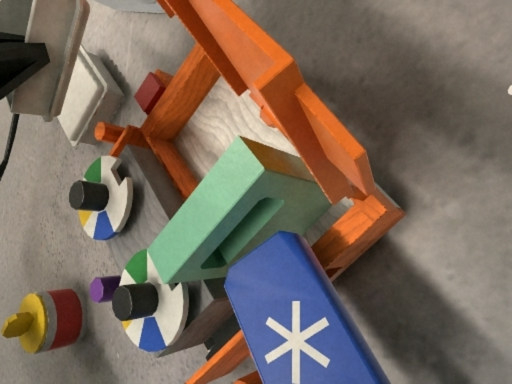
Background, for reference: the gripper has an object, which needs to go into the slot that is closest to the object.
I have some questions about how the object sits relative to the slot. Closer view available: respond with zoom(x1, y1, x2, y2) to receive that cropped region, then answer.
zoom(110, 114, 380, 384)
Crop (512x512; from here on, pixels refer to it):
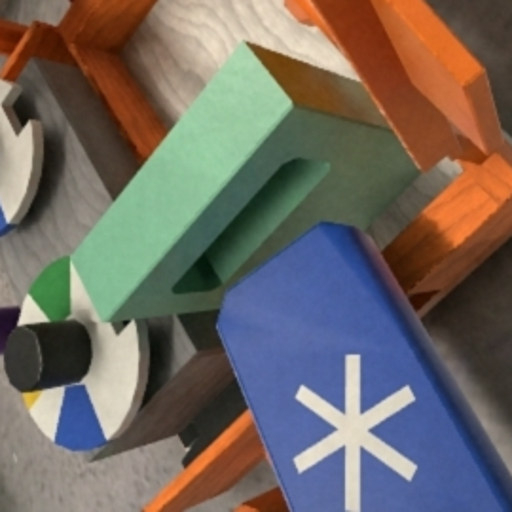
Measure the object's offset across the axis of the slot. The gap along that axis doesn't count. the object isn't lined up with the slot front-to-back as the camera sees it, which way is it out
back, away from the camera
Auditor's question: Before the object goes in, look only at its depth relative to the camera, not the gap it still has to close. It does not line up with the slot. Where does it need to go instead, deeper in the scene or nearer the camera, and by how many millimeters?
Nearer the camera, 8 mm
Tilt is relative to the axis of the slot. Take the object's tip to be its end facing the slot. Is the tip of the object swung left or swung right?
It's swung right.
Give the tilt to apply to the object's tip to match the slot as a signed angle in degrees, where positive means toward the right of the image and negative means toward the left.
-7°
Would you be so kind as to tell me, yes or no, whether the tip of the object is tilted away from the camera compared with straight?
Yes
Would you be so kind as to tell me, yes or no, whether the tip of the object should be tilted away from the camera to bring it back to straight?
No
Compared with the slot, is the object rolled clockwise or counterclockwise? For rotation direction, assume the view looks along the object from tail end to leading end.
Clockwise
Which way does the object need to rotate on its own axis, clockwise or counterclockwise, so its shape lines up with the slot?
Counterclockwise
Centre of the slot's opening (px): (250, 229)
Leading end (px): (282, 260)
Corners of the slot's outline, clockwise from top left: (289, 156), (336, 163), (218, 290), (165, 295)
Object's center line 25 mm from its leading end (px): (329, 355)
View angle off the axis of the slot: 66°
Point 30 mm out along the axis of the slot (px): (323, 339)
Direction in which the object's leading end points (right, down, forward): [-0.39, -0.72, 0.57]
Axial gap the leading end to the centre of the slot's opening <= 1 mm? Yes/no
No
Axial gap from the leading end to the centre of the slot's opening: 8 mm
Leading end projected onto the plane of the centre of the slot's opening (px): (265, 235)
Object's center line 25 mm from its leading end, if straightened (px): (343, 350)
